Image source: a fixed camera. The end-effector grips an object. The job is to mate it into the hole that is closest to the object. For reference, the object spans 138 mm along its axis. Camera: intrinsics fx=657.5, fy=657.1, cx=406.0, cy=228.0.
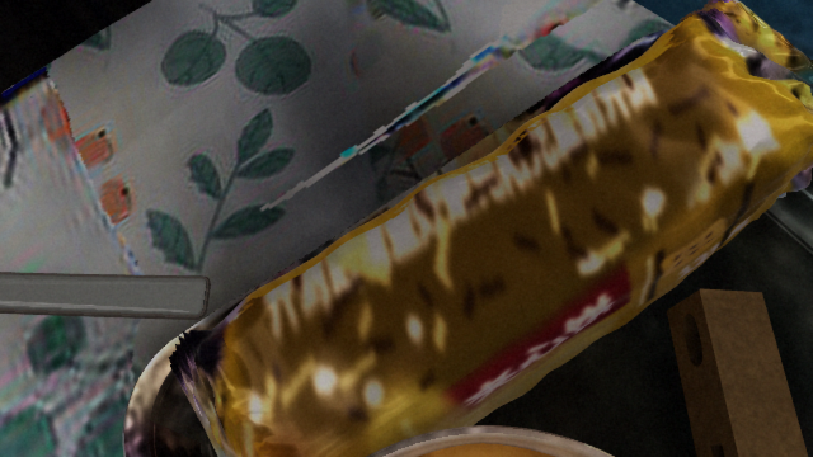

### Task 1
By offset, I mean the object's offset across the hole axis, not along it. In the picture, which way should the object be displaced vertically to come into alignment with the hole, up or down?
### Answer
Down

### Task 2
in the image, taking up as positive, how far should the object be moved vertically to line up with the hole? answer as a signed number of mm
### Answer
-5.3 mm

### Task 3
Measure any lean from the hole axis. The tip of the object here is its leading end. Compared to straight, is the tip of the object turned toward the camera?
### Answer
Yes

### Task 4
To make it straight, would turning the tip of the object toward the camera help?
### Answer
No

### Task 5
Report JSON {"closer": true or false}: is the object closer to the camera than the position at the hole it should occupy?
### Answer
{"closer": false}

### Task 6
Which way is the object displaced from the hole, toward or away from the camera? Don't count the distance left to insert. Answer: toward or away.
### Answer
away
